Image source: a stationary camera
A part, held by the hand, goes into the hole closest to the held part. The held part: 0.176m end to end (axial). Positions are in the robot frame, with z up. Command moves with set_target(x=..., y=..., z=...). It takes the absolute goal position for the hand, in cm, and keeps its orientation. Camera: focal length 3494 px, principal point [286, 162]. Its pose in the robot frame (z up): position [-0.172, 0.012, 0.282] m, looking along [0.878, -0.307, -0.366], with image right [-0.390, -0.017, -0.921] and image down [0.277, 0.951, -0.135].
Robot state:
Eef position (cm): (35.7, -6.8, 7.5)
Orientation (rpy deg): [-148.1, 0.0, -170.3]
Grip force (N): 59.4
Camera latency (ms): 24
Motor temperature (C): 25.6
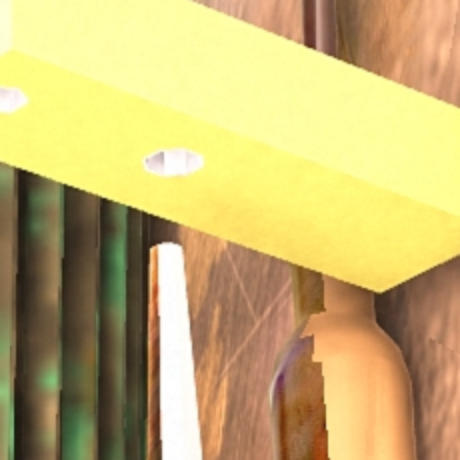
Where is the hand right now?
(35.7, -6.8, 7.5)
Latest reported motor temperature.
25.6 C
